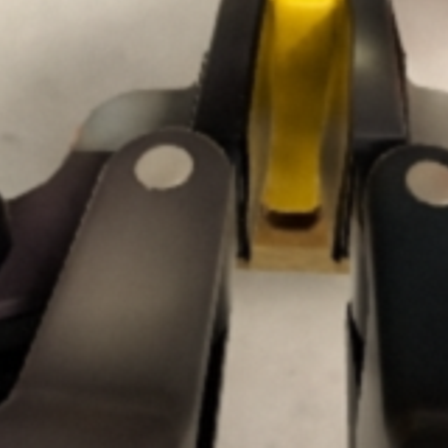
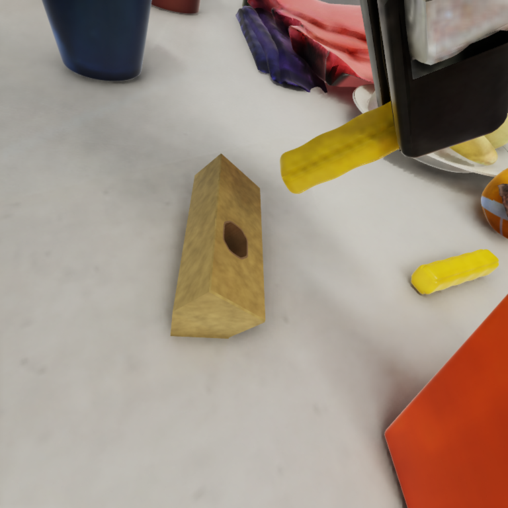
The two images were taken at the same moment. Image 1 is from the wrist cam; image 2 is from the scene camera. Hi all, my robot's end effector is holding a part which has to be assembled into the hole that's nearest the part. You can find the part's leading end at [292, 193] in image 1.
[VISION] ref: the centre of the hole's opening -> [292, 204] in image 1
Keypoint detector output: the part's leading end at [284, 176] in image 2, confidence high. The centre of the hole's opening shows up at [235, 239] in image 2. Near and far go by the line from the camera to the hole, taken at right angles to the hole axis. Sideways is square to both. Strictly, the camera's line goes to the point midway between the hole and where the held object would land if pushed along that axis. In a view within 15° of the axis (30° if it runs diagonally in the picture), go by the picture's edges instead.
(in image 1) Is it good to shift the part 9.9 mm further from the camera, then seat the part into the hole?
Not yet. Tilt the part's tail end 11° nearer to the camera, pivoting on its leading end. Then make that move, and guide it straight in.
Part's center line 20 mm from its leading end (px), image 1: [296, 125]
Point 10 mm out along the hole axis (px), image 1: [294, 186]
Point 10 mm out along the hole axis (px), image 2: [256, 226]
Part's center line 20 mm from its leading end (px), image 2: [349, 146]
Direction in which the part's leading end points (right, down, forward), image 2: [-0.86, 0.33, 0.39]
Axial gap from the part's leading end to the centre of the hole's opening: 29.8 mm
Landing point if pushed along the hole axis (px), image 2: [215, 224]
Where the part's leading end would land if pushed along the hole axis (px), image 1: [289, 247]
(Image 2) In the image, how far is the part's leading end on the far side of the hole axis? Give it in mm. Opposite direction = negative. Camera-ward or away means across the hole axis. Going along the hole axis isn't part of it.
-5.4
